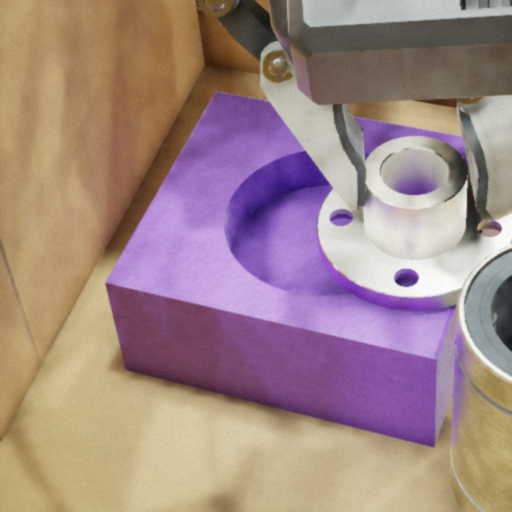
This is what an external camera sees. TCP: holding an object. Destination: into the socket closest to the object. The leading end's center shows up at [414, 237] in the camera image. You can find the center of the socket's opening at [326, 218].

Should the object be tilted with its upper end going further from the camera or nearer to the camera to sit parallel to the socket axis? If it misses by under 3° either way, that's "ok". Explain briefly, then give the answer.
If it were straight, the object would be seen about 44° from end-on
It's seen about 44° from end-on
Its upper end leans 44 - 44 = 0°
Final answer: ok
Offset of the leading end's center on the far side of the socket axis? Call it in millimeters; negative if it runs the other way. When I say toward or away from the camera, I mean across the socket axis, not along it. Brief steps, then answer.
Leading end at [414, 237], socket at [326, 218]
Gap along the axis ≈ 1.2 mm
Pushed straight in, it lands at [414, 240]
Its miss has a component of 24.9 px nearer to the camera
Scale that way ≈ 2.51 px/mm
Offset = 24.9 / 2.51 = 9.9 mm
Final answer: -9.9
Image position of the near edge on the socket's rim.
[325, 295]
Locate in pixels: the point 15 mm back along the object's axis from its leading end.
[414, 200]
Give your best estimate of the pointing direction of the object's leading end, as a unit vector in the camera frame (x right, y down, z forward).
[0.09, 0.68, 0.73]
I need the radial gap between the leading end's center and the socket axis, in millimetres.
27.1
